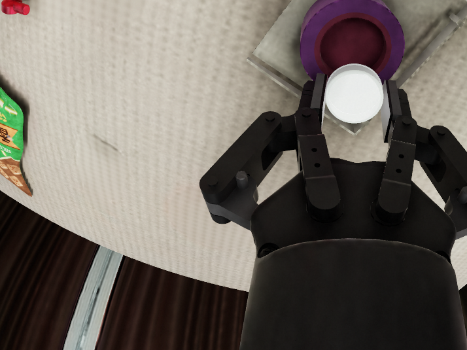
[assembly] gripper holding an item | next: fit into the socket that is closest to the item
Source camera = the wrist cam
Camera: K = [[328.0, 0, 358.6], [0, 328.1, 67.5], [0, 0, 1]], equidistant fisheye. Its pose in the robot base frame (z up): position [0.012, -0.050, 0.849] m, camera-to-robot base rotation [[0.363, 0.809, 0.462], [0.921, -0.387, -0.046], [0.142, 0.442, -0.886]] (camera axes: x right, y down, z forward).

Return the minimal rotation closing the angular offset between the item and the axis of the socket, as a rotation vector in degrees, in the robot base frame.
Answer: [-4, 9, 0]
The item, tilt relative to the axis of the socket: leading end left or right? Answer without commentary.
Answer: Right
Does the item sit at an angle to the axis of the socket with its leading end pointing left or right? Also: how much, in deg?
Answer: Right, 5 deg
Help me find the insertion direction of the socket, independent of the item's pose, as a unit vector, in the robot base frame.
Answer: [0.00, 0.00, -1.00]
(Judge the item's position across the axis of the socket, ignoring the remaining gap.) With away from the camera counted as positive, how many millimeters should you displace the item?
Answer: -26 mm
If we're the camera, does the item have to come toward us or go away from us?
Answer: toward us
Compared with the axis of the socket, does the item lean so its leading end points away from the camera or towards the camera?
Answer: Away
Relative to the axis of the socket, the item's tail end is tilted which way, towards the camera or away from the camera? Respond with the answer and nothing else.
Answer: Towards
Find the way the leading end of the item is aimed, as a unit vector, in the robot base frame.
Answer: [0.16, 0.06, -0.99]
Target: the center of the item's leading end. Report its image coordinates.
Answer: (354, 90)
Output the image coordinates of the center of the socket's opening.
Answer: (353, 49)
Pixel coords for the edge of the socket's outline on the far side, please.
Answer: (361, 78)
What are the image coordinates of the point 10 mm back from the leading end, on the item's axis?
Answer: (354, 96)
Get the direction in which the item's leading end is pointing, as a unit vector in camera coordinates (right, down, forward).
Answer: [-0.02, -0.33, 0.94]
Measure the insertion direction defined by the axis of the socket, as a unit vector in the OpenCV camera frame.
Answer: [-0.14, -0.44, 0.89]
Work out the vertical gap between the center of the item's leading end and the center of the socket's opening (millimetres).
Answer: 5 mm
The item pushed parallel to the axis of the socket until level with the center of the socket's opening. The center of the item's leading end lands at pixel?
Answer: (353, 86)
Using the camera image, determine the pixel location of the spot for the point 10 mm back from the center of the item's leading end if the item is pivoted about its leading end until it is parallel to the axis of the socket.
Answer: (356, 98)
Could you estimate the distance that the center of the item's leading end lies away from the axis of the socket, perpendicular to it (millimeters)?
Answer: 27 mm
